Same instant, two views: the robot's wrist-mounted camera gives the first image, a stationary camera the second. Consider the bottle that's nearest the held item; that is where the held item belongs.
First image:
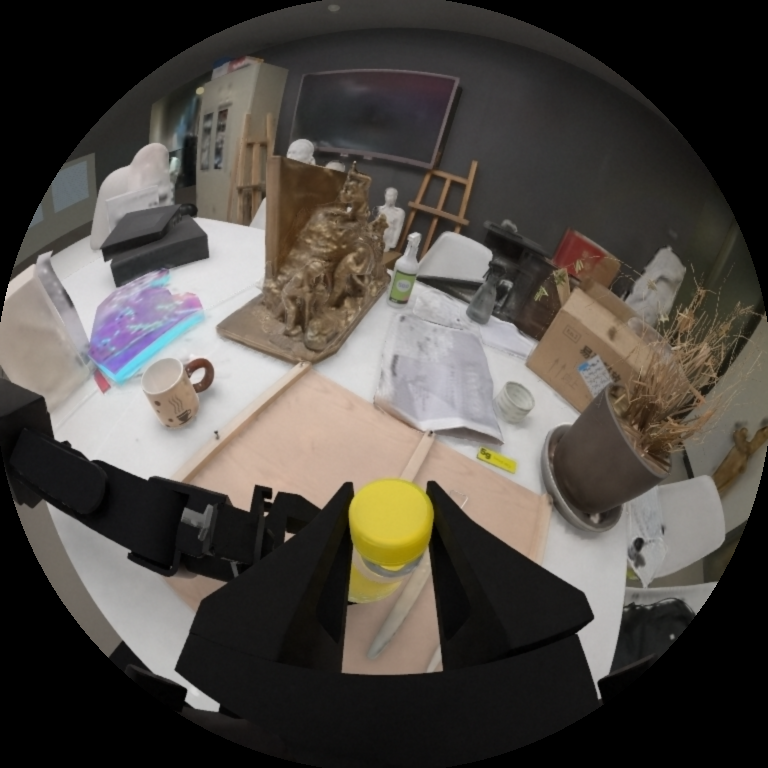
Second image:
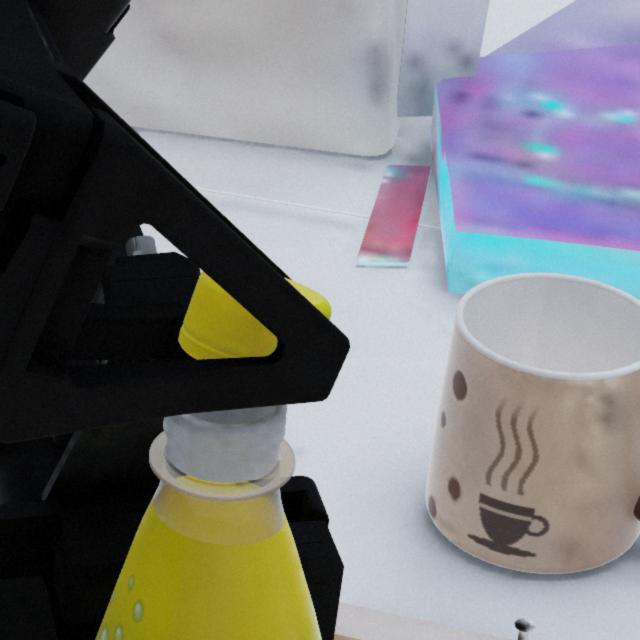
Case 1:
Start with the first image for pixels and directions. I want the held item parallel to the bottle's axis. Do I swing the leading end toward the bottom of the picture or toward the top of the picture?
Up

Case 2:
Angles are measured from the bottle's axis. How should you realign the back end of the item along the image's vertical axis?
Tilt it down

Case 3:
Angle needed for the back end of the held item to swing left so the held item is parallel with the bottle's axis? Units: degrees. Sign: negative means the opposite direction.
-12

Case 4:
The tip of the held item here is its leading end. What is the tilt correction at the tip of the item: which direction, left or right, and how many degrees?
Left, 12°

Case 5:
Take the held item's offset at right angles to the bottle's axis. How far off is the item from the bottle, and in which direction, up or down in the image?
4.7 mm up

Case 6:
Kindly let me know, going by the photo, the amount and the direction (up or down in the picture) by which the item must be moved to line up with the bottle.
Down, 4.7 mm
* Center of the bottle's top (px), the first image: (395, 545)
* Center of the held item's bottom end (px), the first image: (390, 531)
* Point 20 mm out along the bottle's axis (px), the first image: (409, 537)
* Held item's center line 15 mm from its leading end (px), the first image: (391, 512)
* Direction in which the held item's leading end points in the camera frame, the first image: [0.01, 0.86, 0.51]
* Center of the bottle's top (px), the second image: (226, 396)
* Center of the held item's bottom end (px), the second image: (245, 361)
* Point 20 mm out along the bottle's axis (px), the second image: (231, 316)
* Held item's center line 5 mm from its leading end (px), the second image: (252, 340)
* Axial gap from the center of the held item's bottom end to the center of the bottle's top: 6.5 mm
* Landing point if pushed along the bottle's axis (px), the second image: (243, 387)
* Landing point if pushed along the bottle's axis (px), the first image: (387, 534)

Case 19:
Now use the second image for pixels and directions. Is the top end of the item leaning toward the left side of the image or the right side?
Right side
